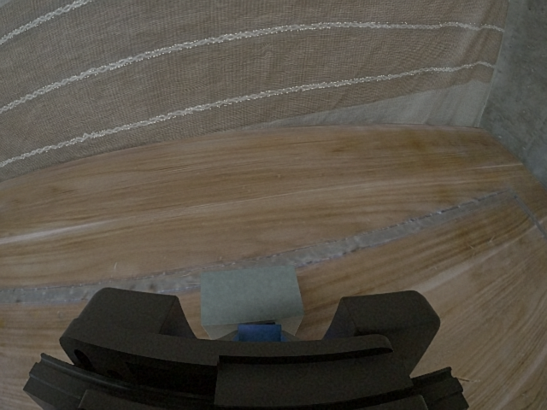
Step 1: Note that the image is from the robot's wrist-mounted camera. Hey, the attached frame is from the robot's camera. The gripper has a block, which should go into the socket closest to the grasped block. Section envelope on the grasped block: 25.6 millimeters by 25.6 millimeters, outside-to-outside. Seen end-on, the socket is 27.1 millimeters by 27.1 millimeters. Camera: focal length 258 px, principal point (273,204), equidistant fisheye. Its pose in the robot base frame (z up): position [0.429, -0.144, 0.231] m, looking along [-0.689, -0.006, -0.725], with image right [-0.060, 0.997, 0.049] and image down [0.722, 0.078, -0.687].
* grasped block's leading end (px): (259,329)
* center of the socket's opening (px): (258,329)
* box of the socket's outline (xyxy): [237, 321, 279, 336]
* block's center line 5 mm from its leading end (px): (259,337)
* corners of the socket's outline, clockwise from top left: (237,325), (279,321), (276,332), (240,336)
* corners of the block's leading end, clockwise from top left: (238,323), (281,324), (279,334), (241,334)
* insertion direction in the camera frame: [-0.15, -0.72, 0.68]
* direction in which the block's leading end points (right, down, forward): [-0.02, -0.73, 0.68]
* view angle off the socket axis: 74 deg
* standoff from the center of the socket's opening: 4.1 mm
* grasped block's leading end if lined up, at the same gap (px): (259,335)
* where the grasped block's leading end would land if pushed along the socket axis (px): (259,323)
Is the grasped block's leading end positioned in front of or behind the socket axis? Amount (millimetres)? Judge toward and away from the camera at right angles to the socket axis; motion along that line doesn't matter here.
Hard to tell from this view: somewhere between 21.0 mm in front and 9.0 mm in front. I'd look again from closer, or from another side.
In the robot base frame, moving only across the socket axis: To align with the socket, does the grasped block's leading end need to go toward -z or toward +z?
-z
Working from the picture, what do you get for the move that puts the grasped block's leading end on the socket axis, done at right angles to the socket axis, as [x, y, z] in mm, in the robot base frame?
[0.1, -0.3, -14.1]
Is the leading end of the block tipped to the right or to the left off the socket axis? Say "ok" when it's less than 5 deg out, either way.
right
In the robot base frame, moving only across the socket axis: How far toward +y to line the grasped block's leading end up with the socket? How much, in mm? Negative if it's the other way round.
-0.3
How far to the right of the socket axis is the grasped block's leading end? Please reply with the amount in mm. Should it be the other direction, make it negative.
+0.8
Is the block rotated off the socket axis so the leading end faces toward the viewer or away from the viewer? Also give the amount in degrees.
0 deg
